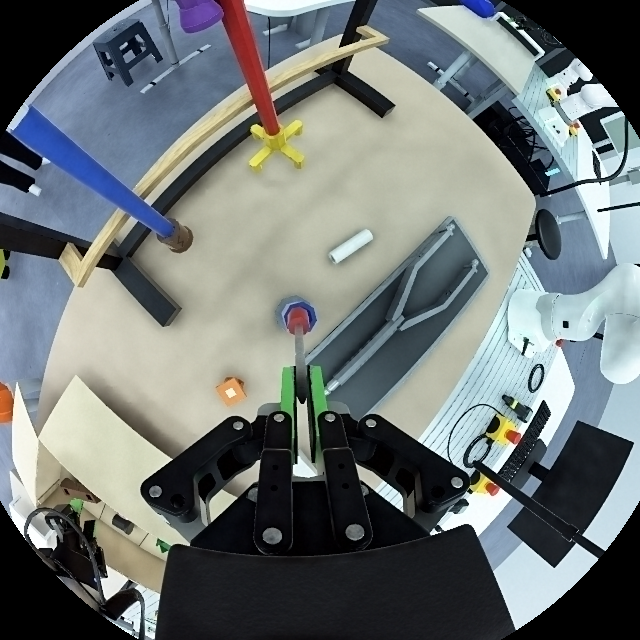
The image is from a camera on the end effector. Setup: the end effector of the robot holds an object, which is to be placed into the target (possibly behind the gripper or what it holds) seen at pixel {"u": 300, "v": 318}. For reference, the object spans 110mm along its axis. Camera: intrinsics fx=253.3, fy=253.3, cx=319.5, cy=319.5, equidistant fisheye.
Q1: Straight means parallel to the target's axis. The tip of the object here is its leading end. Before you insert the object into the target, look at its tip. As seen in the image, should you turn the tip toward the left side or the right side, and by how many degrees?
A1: The left side, 4 degrees
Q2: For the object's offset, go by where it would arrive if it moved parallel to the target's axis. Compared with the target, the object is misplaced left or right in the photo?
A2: Left
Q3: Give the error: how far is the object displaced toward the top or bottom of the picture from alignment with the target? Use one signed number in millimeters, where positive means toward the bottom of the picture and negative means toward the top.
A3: -2.5 mm
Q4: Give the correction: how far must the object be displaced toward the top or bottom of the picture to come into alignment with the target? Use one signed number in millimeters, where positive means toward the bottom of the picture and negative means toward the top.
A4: +2.5 mm
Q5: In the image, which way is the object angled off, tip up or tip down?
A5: Tip up
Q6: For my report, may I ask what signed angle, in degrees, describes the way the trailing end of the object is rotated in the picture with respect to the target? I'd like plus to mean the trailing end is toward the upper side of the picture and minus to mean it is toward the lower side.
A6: -23°
